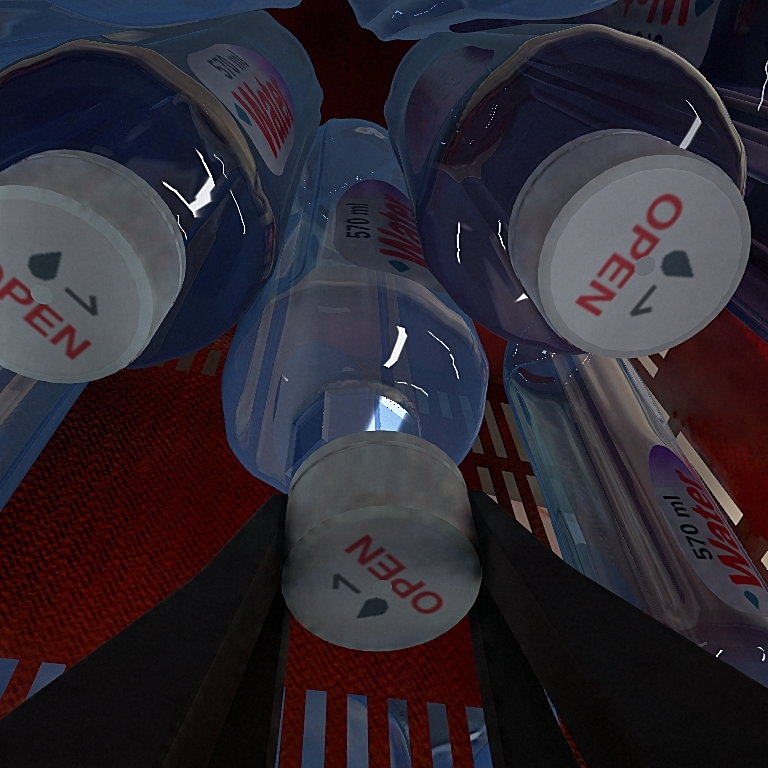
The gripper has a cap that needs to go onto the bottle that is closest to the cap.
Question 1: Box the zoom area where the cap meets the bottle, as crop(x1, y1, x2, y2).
crop(190, 300, 560, 670)
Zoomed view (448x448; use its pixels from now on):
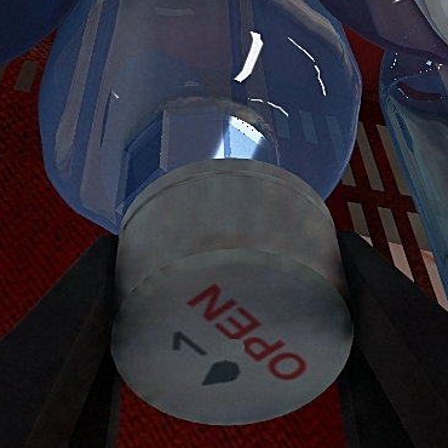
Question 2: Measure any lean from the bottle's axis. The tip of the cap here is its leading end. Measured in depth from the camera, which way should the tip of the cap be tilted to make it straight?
Toward the camera
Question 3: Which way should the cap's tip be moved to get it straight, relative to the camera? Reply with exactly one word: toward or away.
toward
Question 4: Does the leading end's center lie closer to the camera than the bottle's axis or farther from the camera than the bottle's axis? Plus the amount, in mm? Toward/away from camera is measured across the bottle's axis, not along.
farther, 0.3 mm
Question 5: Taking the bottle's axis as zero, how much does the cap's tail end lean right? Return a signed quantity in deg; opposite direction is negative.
0
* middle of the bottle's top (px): (201, 231)
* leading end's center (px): (227, 247)
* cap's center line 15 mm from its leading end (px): (231, 321)
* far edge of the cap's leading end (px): (228, 327)
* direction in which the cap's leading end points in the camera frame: [-0.05, -0.48, 0.87]
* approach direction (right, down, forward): [-0.04, -0.52, 0.85]
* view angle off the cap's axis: 39 degrees
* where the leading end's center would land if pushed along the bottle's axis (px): (226, 232)
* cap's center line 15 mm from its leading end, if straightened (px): (230, 324)
